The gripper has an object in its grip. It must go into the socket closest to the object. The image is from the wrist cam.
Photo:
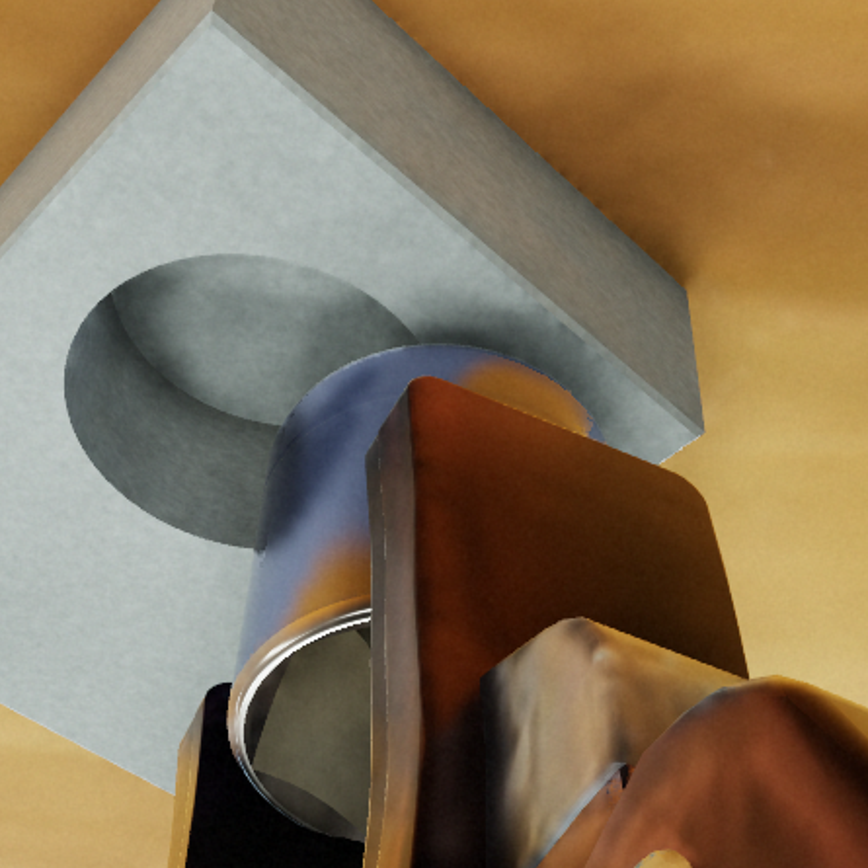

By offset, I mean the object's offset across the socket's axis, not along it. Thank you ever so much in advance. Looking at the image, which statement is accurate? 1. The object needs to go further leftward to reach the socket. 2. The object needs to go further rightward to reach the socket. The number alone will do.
1

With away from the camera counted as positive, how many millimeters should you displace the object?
-1.1 mm

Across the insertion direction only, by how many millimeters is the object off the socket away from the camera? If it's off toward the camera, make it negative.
+1.1 mm
